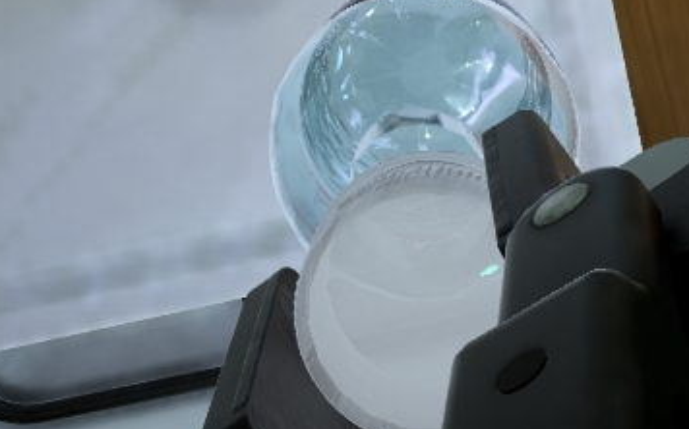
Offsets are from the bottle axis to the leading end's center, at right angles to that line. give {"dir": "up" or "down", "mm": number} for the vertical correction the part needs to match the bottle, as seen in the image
{"dir": "down", "mm": 6.7}
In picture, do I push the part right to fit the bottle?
No
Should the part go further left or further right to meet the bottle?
left
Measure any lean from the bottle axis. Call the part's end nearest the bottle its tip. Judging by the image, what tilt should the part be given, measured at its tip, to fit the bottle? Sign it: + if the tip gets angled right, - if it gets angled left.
-3.5°
